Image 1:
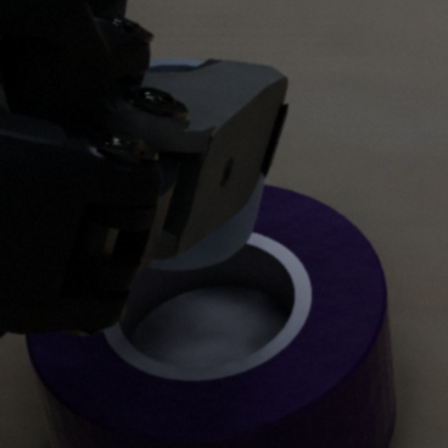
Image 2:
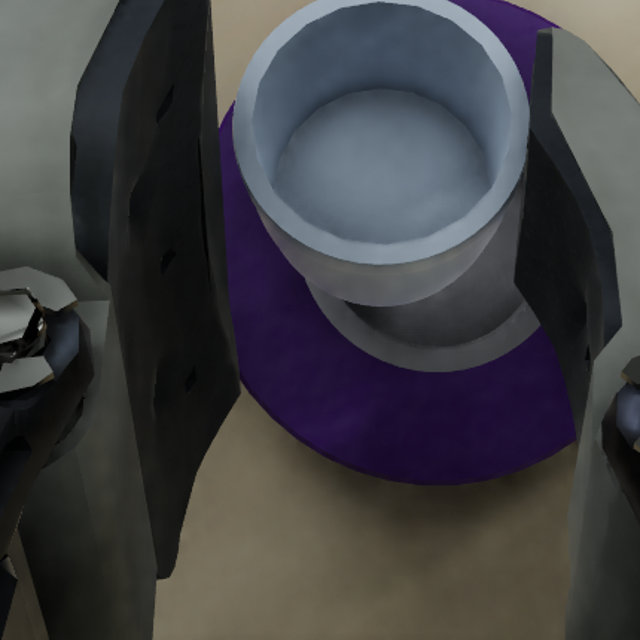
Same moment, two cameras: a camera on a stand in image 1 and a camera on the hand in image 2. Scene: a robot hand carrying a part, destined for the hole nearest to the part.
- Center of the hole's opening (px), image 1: (206, 301)
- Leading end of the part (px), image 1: (174, 229)
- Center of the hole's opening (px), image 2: (436, 221)
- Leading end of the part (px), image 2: (382, 197)
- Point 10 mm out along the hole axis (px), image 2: (439, 212)
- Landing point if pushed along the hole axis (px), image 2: (382, 208)
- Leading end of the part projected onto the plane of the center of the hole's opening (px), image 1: (183, 279)

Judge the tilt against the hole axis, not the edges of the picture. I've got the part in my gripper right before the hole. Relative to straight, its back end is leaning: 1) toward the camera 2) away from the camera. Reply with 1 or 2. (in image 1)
2

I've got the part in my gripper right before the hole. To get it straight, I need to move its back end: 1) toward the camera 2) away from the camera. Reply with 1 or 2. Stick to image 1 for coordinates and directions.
1

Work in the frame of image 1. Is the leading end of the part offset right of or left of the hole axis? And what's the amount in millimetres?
Left, 3.1 mm

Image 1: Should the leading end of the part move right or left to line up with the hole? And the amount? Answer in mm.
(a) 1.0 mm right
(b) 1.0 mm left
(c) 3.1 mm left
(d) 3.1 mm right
d

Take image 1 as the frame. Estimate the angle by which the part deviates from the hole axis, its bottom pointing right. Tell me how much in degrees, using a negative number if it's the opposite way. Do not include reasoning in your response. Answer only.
-9.9

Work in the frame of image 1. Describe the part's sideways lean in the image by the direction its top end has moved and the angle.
Right, 9.9°

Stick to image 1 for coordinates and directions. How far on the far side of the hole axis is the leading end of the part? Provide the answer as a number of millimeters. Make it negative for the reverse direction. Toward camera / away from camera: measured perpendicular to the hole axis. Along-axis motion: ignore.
+5.9

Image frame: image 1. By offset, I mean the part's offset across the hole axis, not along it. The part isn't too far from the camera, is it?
Yes, it is.

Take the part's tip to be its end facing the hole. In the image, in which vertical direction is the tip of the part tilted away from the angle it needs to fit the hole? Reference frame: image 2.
Down
